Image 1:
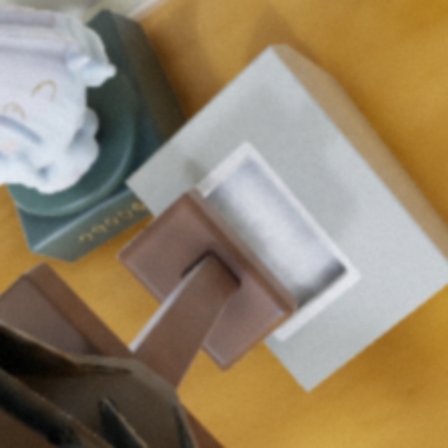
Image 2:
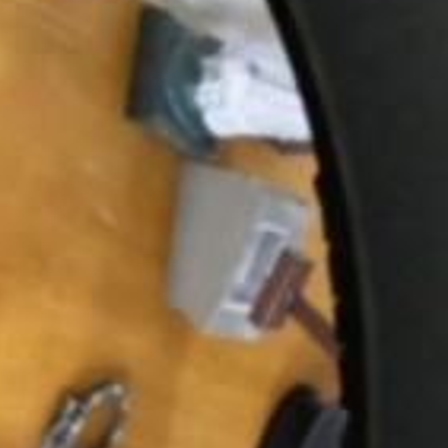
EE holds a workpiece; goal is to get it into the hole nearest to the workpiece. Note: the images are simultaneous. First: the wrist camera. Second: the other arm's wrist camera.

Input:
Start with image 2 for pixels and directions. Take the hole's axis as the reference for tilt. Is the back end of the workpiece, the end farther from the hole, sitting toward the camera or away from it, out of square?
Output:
Away from it
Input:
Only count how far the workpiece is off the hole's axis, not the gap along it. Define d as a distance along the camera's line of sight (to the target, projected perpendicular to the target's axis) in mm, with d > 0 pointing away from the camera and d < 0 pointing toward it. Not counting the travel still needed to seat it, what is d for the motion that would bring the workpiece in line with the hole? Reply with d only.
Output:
13.6
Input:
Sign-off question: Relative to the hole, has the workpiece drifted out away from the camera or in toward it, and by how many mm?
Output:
In toward the camera, 13.6 mm
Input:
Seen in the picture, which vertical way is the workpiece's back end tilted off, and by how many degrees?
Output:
Down, 2°
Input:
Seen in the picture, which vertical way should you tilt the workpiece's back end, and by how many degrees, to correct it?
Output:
Up, 2°
